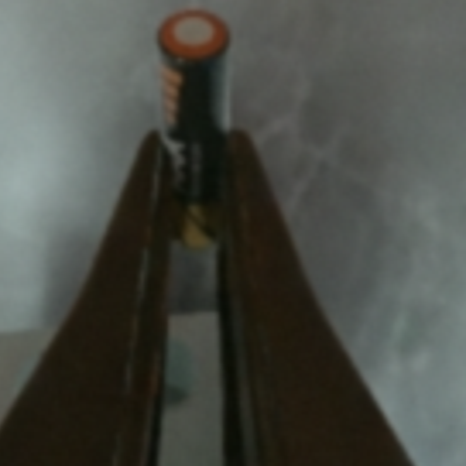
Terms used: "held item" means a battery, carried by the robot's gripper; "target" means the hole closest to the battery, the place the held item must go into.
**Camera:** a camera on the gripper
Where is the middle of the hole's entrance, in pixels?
[166, 369]
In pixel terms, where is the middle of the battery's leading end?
[194, 226]
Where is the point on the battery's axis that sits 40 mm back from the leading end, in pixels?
[193, 54]
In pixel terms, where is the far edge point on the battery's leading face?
[194, 198]
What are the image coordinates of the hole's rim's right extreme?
[197, 370]
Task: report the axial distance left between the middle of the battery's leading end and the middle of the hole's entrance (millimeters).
27.0 mm
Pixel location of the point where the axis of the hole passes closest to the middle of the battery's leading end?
[167, 254]
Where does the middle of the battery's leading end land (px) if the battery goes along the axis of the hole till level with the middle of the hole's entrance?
[191, 338]
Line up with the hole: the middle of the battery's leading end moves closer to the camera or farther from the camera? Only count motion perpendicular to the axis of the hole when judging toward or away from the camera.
closer
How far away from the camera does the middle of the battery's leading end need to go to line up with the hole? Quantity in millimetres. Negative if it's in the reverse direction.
-5.4
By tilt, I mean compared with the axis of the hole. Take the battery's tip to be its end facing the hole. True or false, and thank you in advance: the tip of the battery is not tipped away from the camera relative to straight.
False
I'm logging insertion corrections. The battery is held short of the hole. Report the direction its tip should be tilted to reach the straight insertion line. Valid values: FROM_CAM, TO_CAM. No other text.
TO_CAM
